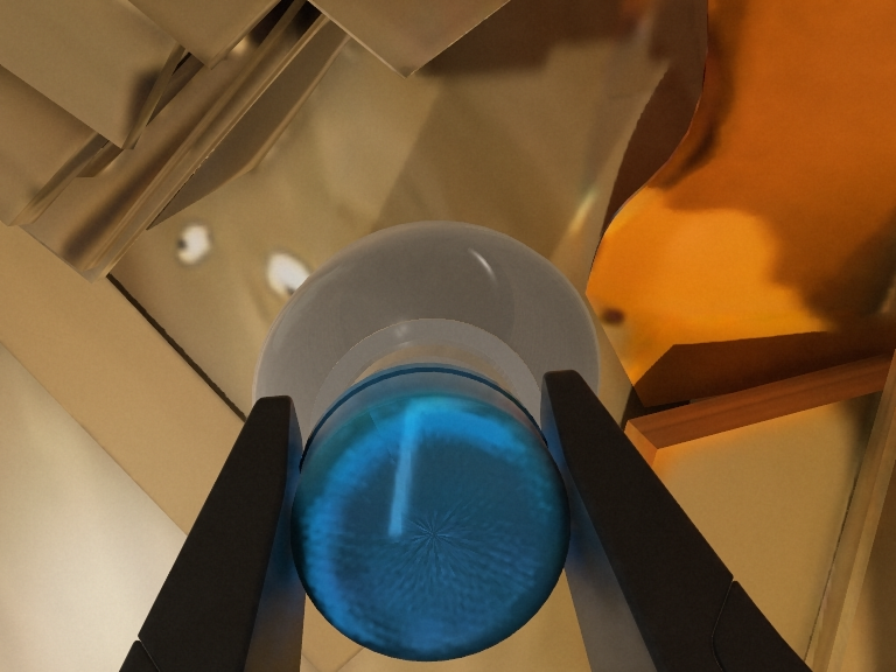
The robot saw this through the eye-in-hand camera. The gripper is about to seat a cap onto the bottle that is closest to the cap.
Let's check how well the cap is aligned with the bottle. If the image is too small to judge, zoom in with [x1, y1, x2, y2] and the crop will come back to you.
[270, 180, 690, 600]
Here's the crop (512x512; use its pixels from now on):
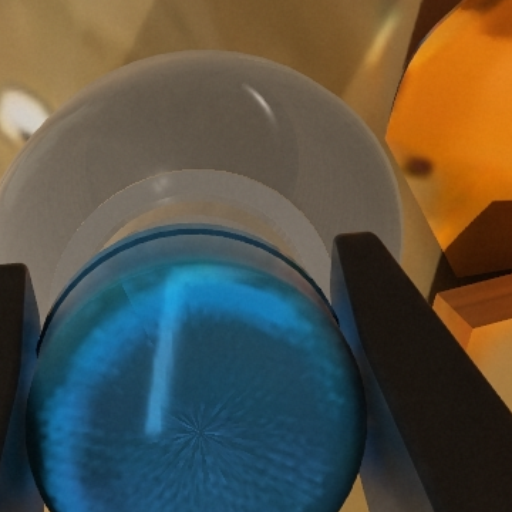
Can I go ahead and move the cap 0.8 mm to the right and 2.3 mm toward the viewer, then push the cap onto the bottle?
Yes. It's already straight, so go ahead.
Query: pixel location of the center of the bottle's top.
(193, 332)
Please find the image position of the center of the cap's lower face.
(191, 376)
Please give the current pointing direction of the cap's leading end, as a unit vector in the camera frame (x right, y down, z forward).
[-0.07, -0.16, 0.98]
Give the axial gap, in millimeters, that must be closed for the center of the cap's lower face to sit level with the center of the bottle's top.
8.0 mm
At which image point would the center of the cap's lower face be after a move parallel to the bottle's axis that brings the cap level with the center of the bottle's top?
(188, 354)
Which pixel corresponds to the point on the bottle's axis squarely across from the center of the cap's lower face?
(196, 354)
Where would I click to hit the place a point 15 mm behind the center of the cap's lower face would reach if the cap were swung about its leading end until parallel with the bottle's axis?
(199, 428)
